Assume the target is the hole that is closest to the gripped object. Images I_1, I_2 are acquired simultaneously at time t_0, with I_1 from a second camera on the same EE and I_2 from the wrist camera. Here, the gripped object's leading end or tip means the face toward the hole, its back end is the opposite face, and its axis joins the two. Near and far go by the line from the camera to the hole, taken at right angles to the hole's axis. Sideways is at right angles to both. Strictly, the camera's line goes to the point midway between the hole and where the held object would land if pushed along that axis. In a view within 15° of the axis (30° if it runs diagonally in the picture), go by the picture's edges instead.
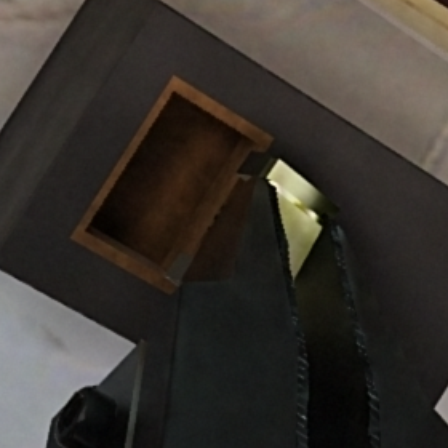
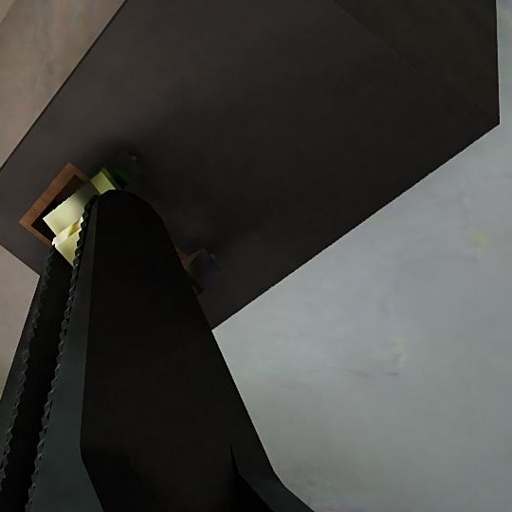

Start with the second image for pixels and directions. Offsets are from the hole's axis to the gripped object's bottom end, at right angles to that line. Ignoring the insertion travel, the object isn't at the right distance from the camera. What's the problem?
It's too close to the camera.
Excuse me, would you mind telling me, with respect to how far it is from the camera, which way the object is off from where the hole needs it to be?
Too near the camera
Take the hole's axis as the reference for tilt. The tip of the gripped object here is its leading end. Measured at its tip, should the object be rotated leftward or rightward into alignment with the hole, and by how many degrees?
Leftward, 11.0°
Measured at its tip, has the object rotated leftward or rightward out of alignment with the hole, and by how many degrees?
Rightward, 11.0°
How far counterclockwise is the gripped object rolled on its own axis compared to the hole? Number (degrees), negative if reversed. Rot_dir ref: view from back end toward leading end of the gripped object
-6.9
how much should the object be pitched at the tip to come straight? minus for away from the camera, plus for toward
+2.8°
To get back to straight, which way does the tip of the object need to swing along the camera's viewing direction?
Toward the camera
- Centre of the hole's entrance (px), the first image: (173, 187)
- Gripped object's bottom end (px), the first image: (237, 238)
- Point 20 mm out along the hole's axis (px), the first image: (223, 235)
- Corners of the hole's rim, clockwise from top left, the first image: (173, 90), (260, 144), (173, 281), (84, 230)
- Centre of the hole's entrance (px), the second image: (108, 245)
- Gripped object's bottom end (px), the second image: (150, 222)
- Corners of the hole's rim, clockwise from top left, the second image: (74, 174), (192, 267), (139, 311), (30, 225)
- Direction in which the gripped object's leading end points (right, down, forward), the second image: [0.51, -0.39, 0.77]
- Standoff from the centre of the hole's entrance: 1.6 mm
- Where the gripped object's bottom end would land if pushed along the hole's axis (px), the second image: (155, 213)
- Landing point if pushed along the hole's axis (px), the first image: (233, 235)
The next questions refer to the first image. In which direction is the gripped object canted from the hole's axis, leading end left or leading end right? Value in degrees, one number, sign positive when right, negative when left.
-6.8
